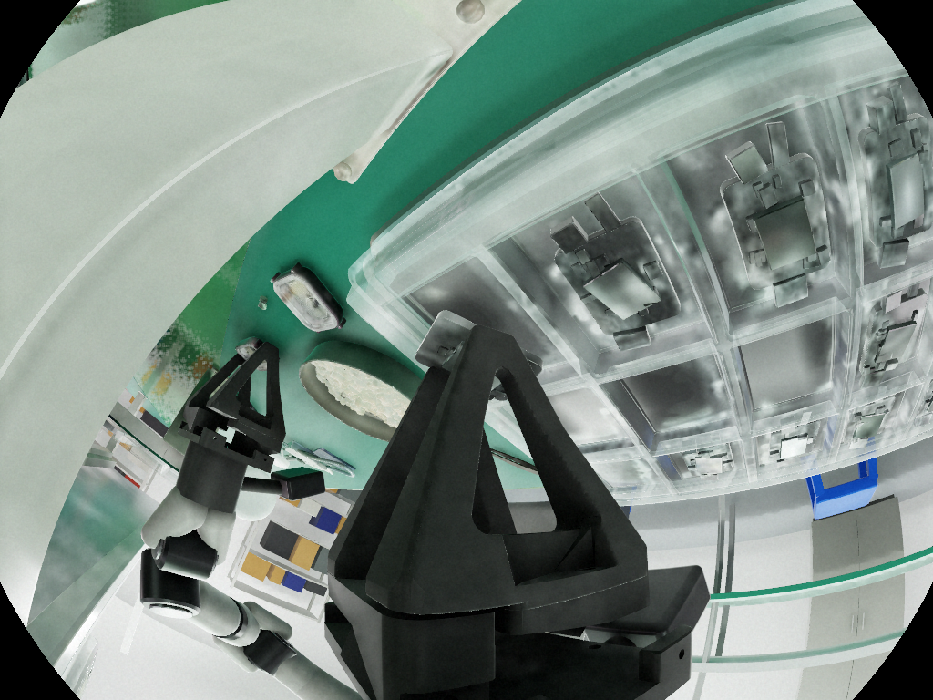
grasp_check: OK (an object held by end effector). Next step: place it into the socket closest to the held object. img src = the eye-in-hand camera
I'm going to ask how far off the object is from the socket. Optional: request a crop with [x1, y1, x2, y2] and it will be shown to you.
[350, 160, 660, 470]
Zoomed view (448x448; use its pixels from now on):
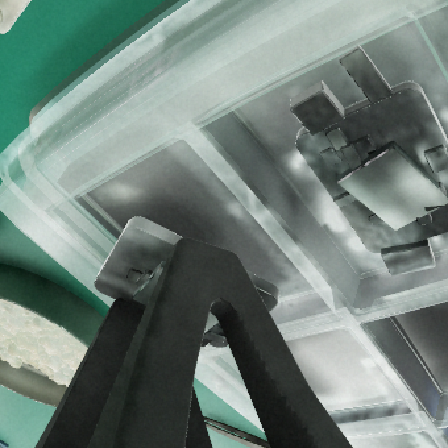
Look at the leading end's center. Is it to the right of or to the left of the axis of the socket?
left
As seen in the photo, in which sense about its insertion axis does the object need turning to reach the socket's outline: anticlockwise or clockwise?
clockwise
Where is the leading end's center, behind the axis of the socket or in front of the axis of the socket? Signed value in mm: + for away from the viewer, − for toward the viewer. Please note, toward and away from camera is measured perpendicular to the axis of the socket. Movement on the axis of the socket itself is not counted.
-2.4
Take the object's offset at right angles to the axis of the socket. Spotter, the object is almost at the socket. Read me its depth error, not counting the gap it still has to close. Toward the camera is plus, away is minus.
+2.4 mm
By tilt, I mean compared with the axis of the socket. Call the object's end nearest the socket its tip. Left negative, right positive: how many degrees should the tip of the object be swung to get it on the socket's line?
1.7°
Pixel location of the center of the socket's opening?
[194, 264]
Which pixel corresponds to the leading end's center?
[184, 283]
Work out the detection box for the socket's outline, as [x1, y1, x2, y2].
[51, 134, 334, 347]
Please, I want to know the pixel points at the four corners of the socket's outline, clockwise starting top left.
[51, 209], [180, 134], [334, 318], [203, 347]
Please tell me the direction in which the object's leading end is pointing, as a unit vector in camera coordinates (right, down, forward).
[0.26, -0.75, 0.60]
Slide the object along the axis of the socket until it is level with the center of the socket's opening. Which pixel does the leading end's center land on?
[194, 257]
